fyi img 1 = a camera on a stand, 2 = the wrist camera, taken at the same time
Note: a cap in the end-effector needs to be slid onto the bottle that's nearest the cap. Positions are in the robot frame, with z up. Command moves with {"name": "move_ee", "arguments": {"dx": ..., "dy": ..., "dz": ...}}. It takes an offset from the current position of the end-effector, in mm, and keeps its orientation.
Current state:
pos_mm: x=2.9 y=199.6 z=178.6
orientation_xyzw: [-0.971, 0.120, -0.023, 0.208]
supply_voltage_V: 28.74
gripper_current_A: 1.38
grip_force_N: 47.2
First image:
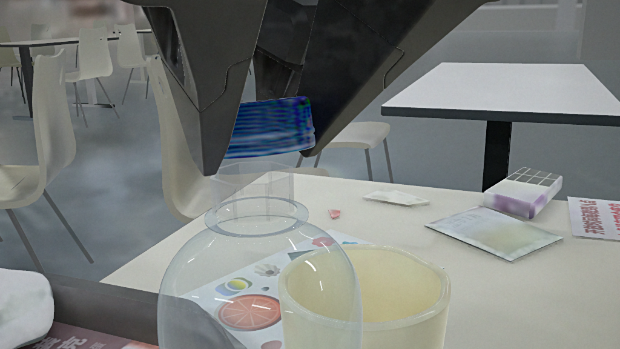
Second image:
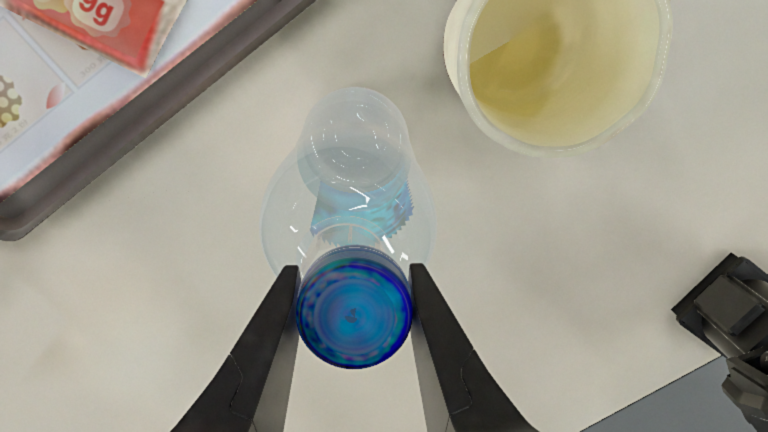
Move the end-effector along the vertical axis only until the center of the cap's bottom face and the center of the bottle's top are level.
{"name": "move_ee", "arguments": {"dx": 0.0, "dy": 0.0, "dz": -6.8}}
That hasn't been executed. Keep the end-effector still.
{"name": "move_ee", "arguments": {"dx": 0.0, "dy": 0.0, "dz": 0.0}}
